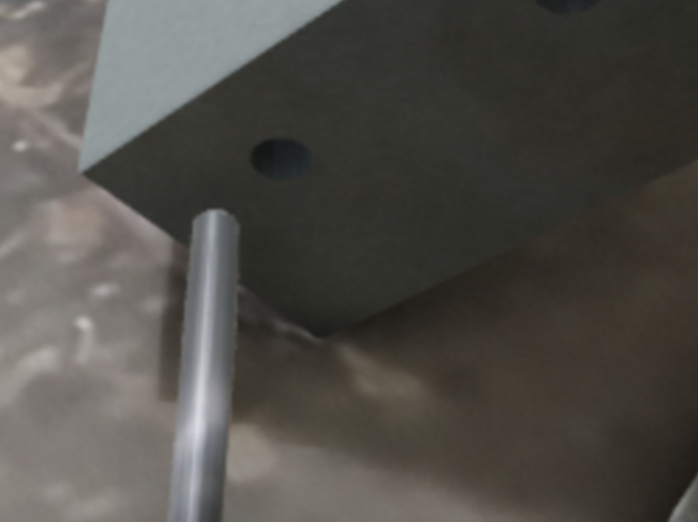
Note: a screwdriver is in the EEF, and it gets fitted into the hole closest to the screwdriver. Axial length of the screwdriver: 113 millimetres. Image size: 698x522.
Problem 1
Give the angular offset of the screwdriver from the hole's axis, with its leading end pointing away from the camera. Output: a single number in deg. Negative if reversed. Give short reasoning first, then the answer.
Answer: If it were straight, the screwdriver would be seen about 50° from end-on
It's seen about 55° from end-on
Its rear end leans 55 - 50 = 5° farther from the camera, so its leading end points closer to the camera
Answer: -5

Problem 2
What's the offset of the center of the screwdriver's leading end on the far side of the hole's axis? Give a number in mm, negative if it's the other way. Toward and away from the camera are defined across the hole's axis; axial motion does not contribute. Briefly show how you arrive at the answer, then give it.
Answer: Leading end at [216, 217], hole at [280, 158]
Gap along the axis ≈ 11.4 mm
Pushed straight in, it lands at [221, 133]
Its miss has a component of 22.0 px closer to the camera
Scale that way ≈ 6.54 px/mm
Offset = 22.0 / 6.54 = 3.4 mm
Answer: -3.4

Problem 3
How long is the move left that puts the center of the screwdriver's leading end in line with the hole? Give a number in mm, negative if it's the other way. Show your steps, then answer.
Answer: Leading end at [216, 217], hole at [280, 158]
Gap along the axis ≈ 11.4 mm
Pushed straight in, it lands at [221, 133]
Its miss has a component of 59.9 px left
Scale that way ≈ 9.58 px/mm
Offset = 59.9 / 9.58 = 6.3 mm
Answer: -6.3
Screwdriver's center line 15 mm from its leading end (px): [208, 356]
